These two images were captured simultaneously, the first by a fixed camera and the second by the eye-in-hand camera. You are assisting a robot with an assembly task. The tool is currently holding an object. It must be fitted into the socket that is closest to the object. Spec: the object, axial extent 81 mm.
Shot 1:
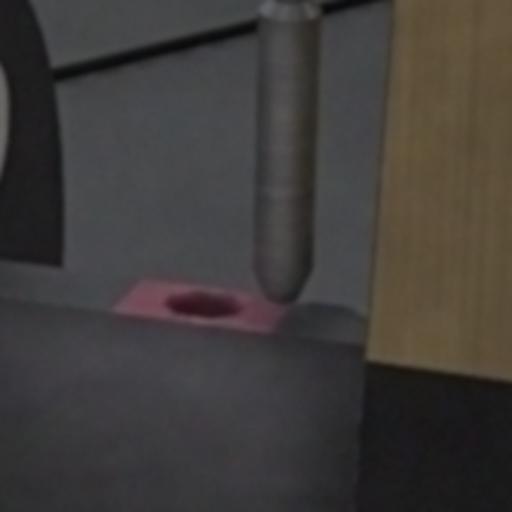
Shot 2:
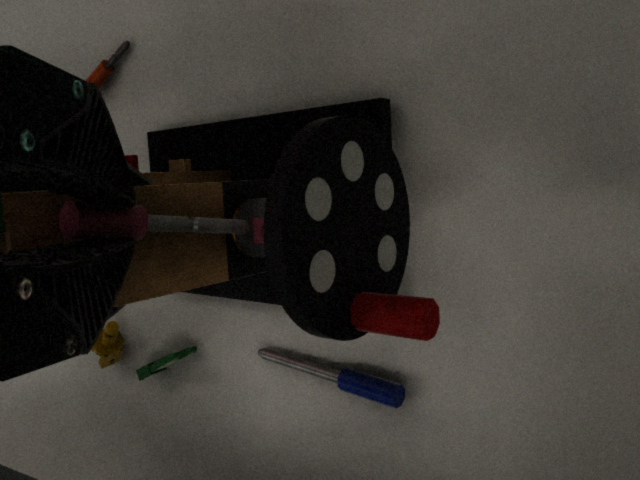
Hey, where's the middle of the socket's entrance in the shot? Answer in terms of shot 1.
(204, 305)

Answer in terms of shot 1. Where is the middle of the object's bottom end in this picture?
(281, 299)

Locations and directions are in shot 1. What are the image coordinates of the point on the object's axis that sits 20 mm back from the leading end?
(287, 111)

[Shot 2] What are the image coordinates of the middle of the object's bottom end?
(248, 227)

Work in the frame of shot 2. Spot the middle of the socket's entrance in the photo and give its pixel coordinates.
(266, 230)

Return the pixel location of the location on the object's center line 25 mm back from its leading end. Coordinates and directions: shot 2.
(204, 225)

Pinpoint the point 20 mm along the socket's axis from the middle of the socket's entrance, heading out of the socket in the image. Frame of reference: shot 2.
(232, 236)

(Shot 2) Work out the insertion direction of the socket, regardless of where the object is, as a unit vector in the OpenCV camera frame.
[0.62, -0.12, 0.78]

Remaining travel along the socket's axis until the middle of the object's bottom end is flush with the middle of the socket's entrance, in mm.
2.4 mm

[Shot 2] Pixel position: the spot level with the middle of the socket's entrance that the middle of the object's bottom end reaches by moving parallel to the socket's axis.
(252, 226)

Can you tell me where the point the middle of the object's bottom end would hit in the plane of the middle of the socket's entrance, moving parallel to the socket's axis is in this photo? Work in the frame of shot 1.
(280, 322)

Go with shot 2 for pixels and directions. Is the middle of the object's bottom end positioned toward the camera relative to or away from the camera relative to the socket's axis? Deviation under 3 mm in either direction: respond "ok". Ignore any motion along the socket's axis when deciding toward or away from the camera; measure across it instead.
Away

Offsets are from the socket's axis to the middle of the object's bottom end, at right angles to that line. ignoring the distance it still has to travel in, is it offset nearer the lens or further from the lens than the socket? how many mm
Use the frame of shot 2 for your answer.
further from the lens, 7.9 mm

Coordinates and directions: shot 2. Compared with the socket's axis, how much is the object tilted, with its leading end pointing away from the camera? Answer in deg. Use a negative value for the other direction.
1

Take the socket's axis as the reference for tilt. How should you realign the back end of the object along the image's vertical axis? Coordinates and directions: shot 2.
Tilt it down

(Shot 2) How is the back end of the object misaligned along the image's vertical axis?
Tilted up
